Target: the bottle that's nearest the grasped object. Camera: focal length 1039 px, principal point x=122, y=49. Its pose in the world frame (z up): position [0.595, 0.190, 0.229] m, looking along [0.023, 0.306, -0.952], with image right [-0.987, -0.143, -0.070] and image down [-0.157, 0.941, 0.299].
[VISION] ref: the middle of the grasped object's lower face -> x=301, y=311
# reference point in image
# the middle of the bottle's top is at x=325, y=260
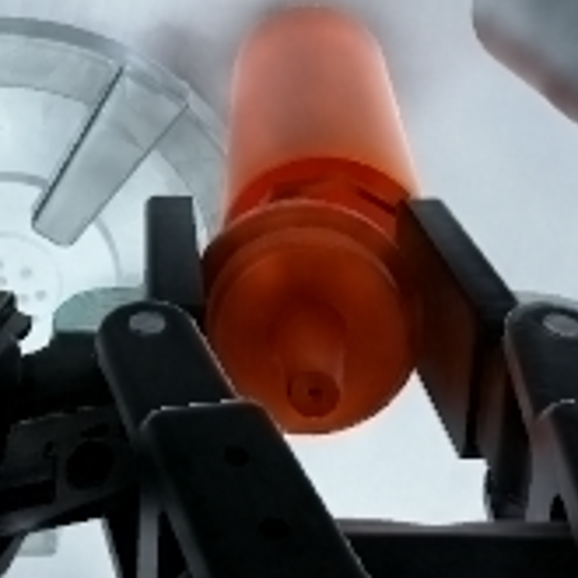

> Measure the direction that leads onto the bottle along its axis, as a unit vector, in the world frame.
[0.00, 0.00, -1.00]

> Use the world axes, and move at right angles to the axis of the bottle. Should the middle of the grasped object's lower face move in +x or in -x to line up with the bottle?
-x

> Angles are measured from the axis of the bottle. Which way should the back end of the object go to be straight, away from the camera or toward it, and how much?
Away from the camera, 13.3 degrees.

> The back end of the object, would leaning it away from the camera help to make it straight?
Yes

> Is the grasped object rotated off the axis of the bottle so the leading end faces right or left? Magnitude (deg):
3.3 degrees left

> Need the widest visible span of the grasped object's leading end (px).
233

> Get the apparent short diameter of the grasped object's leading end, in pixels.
225

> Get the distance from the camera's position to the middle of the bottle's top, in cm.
17.8 cm

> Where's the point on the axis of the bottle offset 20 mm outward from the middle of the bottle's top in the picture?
x=341, y=328

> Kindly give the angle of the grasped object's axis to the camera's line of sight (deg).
18.7

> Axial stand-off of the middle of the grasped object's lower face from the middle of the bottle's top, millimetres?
14.5 mm

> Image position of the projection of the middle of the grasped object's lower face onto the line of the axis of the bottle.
x=337, y=307

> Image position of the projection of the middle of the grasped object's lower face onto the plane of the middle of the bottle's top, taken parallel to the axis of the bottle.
x=293, y=264
